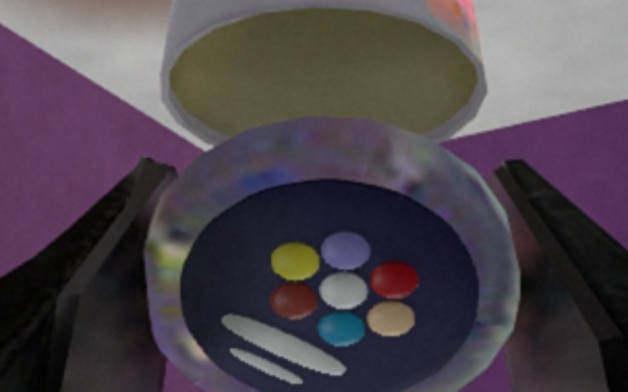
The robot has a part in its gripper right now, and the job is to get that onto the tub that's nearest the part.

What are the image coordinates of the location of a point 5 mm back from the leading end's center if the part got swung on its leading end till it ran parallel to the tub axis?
[328, 307]

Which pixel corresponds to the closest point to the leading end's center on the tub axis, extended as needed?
[323, 243]

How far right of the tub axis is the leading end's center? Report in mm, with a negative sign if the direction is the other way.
1

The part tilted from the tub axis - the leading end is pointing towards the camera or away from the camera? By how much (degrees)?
Away, 26 deg

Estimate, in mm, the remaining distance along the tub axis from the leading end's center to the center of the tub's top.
21 mm

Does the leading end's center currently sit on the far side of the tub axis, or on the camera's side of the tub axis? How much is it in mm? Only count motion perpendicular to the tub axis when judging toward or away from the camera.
Far side, 9 mm

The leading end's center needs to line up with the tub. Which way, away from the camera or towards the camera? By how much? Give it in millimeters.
Towards, 9 mm

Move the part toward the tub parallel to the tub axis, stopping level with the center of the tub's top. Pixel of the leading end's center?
[327, 126]

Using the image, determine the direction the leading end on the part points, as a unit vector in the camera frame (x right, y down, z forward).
[0.03, -0.46, 0.89]

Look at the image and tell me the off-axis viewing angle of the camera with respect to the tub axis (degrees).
60 deg

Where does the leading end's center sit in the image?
[328, 268]
